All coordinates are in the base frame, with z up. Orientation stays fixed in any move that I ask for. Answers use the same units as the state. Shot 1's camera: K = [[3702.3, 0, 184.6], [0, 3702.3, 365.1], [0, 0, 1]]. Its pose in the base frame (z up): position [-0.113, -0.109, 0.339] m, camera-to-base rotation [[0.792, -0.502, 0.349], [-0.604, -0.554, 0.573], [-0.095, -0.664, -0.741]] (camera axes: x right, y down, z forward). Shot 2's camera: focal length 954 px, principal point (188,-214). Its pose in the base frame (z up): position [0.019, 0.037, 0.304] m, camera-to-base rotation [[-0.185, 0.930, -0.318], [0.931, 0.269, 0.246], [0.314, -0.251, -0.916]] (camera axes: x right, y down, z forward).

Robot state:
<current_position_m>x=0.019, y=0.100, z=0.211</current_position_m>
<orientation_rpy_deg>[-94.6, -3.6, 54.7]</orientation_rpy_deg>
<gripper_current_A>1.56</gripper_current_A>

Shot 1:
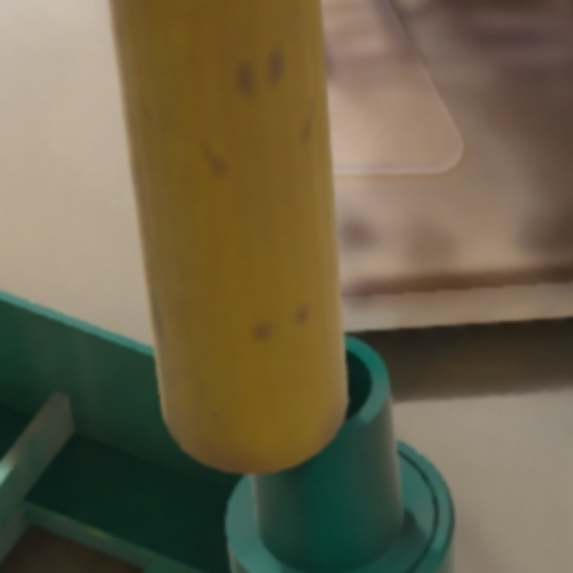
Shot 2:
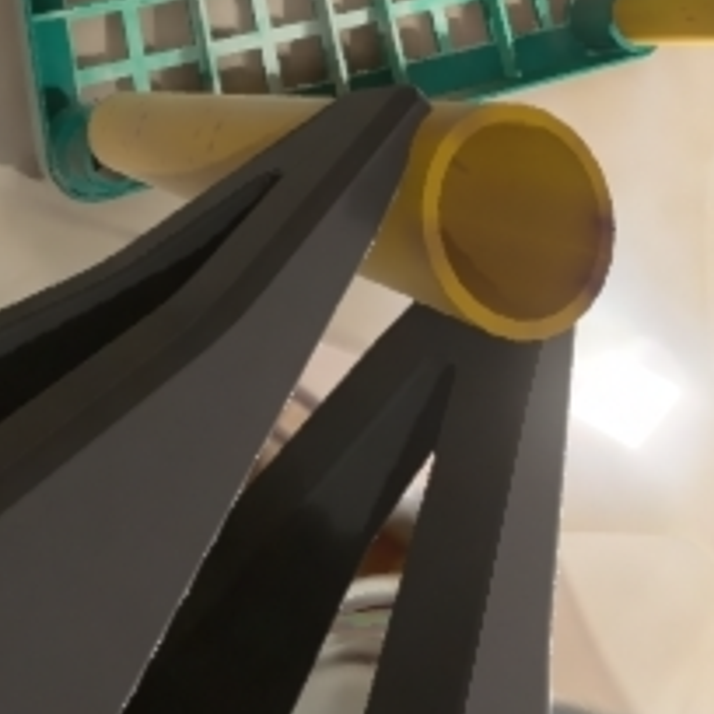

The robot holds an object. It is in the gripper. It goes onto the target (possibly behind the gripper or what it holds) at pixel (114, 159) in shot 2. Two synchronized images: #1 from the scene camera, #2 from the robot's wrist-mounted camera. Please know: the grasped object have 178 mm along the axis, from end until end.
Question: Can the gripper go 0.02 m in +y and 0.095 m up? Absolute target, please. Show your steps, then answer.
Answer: Now at x=0.019, y=0.100, z=0.211
Move by x=0.000, y=0.020, z=0.095
x: 0.019 + 0.000 = 0.019
y: 0.100 + 0.020 = 0.120
z: 0.211 + 0.095 = 0.306
=> x=0.019, y=0.120, z=0.306
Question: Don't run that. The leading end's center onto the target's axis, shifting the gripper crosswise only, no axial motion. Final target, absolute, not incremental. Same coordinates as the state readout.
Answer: x=0.026, y=0.099, z=0.211
